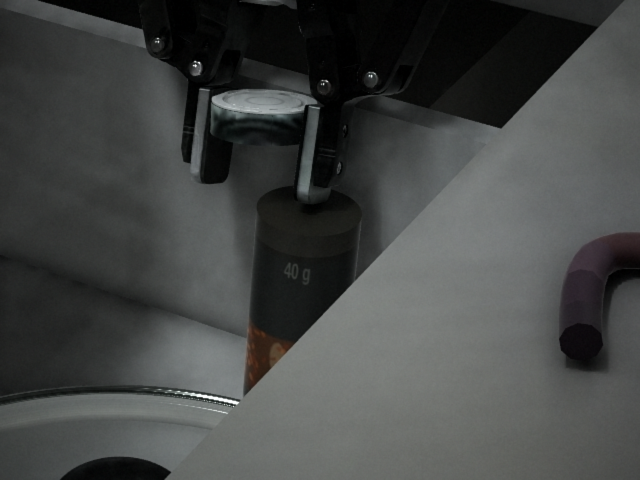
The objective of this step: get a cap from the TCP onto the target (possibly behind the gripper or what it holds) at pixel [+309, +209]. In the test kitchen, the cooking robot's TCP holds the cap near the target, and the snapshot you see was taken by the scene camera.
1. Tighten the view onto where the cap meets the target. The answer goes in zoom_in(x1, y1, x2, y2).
zoom_in(130, 0, 430, 300)
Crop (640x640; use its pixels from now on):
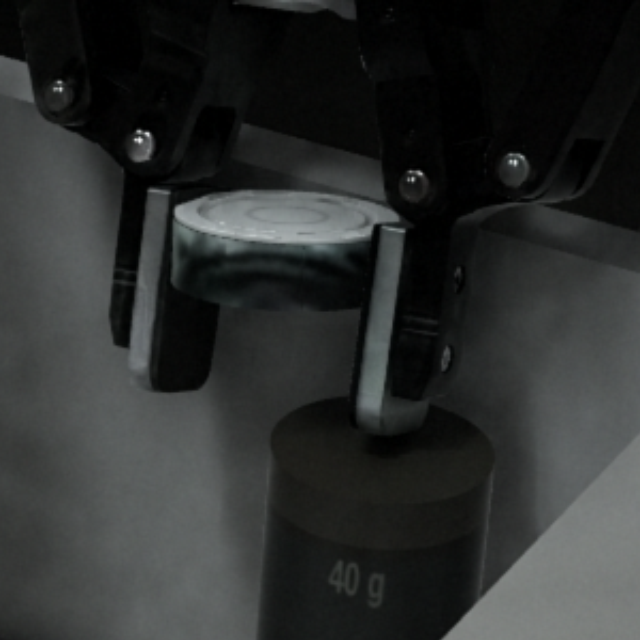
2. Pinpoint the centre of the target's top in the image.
(382, 447)
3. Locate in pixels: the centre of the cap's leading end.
(284, 284)
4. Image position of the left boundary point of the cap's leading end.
(171, 279)
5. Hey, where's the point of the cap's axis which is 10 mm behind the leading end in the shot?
(286, 230)
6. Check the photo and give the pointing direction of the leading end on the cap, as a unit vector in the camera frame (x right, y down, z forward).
[-0.05, 0.96, 0.29]
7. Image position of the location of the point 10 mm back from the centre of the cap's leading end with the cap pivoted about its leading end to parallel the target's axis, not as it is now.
(288, 234)
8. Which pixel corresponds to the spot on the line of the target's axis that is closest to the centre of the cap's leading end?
(392, 339)
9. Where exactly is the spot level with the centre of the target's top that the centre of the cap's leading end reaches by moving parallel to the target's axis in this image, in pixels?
(276, 391)
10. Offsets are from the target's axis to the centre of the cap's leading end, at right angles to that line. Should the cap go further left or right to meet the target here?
right
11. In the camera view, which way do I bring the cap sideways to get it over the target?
To the right
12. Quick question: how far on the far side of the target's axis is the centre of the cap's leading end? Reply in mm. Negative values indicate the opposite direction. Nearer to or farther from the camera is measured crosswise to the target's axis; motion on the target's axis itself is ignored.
18.2
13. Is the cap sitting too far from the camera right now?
Yes
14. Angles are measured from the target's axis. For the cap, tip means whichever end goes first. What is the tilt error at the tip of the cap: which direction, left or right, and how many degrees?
Right, 2°
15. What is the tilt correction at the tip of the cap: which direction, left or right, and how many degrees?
Left, 2°
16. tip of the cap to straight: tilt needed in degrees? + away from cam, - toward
+13°
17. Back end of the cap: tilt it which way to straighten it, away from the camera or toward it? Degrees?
Toward the camera, 13°
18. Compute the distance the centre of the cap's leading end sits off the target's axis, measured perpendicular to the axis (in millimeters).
26.9 mm
